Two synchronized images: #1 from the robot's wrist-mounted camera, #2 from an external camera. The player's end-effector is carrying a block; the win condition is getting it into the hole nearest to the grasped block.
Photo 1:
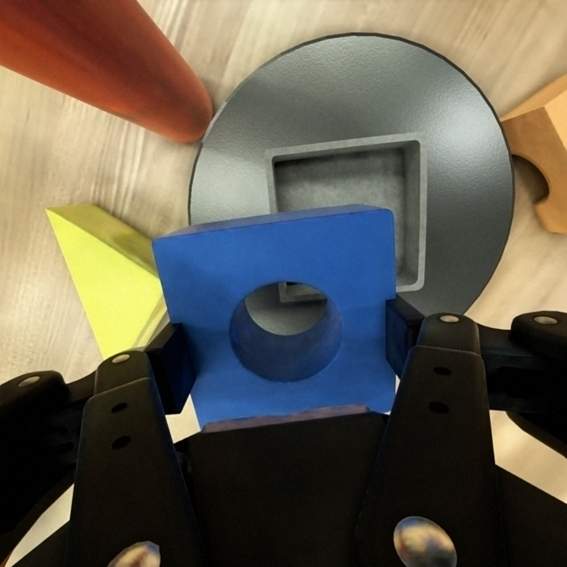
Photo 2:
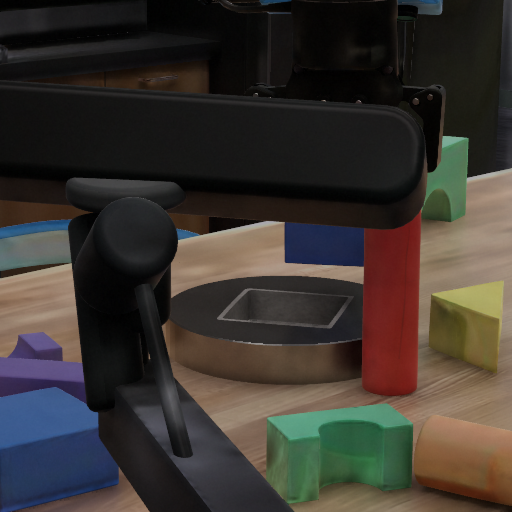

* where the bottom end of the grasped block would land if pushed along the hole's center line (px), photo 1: [286, 278]
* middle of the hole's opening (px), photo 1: [348, 223]

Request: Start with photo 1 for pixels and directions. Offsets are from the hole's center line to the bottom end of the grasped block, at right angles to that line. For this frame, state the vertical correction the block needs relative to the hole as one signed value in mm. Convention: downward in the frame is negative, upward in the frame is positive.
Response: +31 mm

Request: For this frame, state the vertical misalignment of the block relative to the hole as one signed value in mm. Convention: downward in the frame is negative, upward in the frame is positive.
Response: -31 mm

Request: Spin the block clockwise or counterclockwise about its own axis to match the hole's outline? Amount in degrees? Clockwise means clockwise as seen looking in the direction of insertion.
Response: 1 deg clockwise
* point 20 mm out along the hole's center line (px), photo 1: [356, 226]
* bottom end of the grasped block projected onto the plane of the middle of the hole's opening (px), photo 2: [343, 301]
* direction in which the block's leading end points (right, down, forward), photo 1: [0.00, -0.30, 0.95]
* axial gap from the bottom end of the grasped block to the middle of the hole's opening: 35 mm
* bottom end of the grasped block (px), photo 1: [285, 296]
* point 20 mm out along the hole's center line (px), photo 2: [286, 280]
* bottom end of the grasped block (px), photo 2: [344, 254]
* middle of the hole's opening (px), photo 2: [286, 307]
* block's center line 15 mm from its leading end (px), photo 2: [345, 234]
